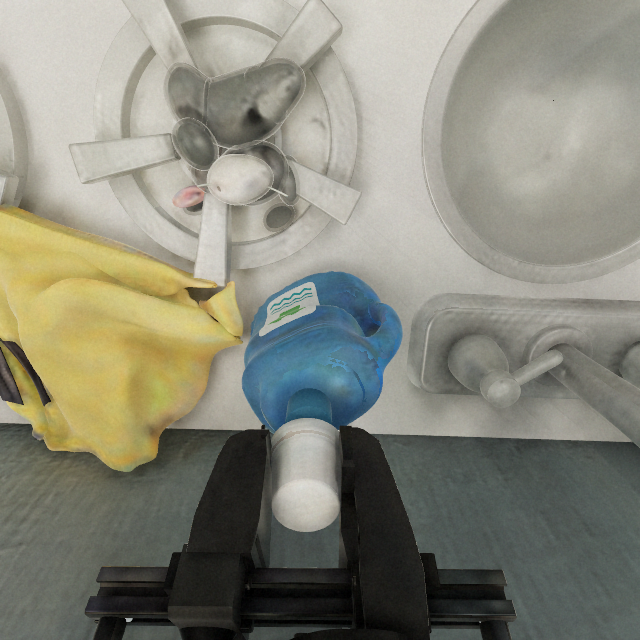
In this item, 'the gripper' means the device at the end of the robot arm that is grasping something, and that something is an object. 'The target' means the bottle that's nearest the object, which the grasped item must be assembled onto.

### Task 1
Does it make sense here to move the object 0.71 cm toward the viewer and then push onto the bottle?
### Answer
Not yet. Swing the object's back end 3° toward the viewer, pivoting on its leading end. Then make that move, and guide it straight on.
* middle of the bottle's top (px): (308, 427)
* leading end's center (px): (307, 449)
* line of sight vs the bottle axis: 34°
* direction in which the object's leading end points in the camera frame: [-0.01, -0.37, 0.93]
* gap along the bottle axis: 0.15 cm
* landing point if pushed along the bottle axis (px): (307, 446)
